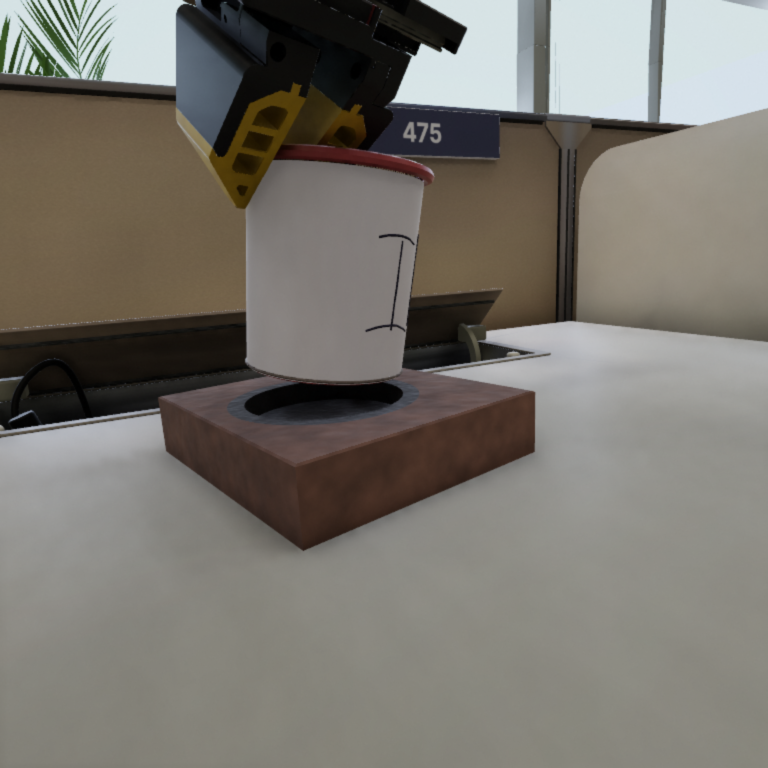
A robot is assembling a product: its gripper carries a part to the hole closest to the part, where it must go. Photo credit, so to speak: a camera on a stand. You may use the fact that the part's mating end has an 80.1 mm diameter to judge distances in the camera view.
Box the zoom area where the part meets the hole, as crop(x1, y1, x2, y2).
crop(150, 90, 560, 500)
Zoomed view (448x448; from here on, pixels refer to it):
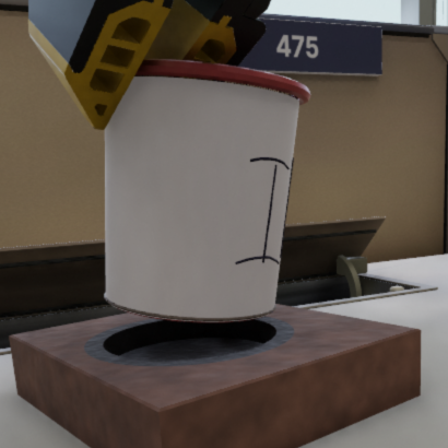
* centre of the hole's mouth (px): (190, 335)
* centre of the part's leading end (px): (191, 303)
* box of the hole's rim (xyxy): [103, 316, 275, 360]
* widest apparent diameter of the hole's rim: 173 px
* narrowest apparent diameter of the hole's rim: 42 px
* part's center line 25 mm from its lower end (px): (194, 250)
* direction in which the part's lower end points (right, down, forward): [-0.08, 0.97, 0.24]
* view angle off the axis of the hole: 76°
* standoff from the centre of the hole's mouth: 14.8 mm
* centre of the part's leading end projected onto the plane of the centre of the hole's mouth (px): (193, 333)
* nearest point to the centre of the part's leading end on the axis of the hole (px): (188, 304)

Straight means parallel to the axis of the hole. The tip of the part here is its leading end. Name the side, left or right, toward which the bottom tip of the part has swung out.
left

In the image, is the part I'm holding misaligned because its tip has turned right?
No

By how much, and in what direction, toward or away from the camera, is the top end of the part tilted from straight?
2° toward the camera

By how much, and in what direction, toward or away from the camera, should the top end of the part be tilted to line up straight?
2° away from the camera

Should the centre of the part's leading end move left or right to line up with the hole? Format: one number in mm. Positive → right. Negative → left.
-1.4
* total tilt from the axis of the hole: 8°
